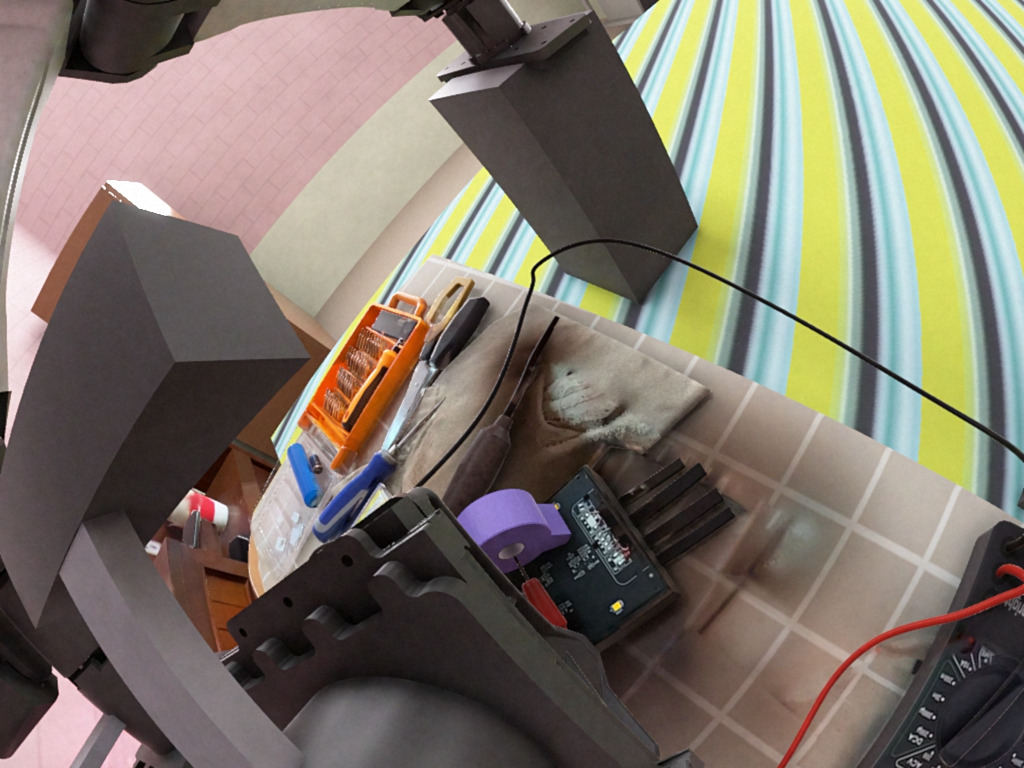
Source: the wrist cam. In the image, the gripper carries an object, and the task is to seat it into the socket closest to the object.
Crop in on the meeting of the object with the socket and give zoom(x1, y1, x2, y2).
zoom(480, 520, 580, 620)
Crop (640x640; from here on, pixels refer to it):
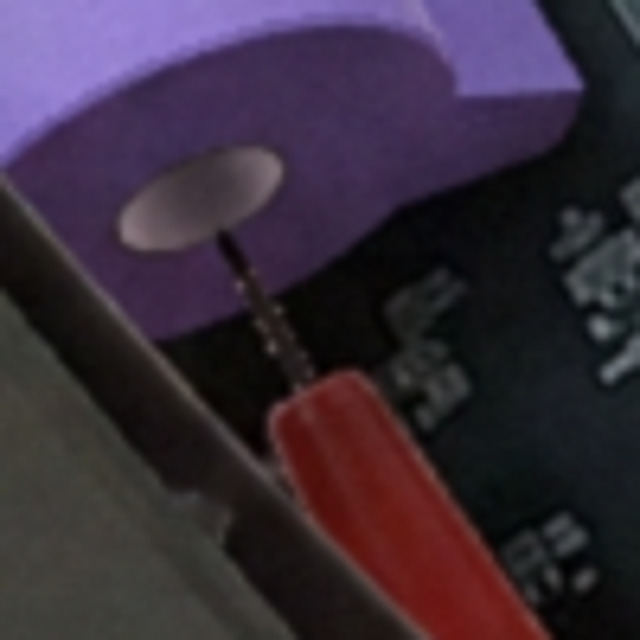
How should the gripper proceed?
Tilt the object's back end 3 degrees left and 16 degrees towards the camera, pivoting on its leading end. Shift the object 1.9 mm towards the camera. Then slide it straight in.
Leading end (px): (215, 222)
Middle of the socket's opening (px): (201, 200)
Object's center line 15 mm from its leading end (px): (325, 419)
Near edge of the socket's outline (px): (183, 164)
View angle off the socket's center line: 63 degrees
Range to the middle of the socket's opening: 19.8 cm
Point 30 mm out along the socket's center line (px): (395, 587)
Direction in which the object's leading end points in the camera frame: [-0.47, -0.74, 0.48]
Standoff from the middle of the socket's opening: 1.0 mm
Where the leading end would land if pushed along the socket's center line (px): (209, 210)
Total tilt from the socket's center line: 16 degrees
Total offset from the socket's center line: 1.9 mm
